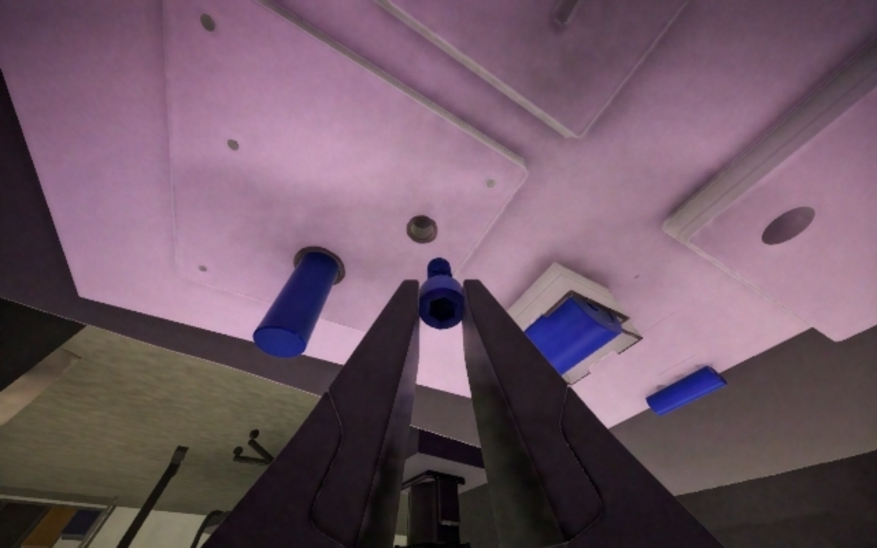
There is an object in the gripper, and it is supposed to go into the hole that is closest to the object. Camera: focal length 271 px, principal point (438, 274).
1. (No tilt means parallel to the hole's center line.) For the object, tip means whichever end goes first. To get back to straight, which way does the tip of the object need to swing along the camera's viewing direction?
Toward the camera
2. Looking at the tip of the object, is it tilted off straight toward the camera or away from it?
Away
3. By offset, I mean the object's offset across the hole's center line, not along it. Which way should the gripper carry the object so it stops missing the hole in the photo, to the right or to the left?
It should carry it to the left.
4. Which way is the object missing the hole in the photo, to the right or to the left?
It's missing it to the right.
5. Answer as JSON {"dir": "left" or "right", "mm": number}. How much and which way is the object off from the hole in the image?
{"dir": "right", "mm": 6.2}
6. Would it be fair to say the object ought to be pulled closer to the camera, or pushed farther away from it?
pulled
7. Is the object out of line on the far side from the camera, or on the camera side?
On the far side from the camera, 3.9 mm.
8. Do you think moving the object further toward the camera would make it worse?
No
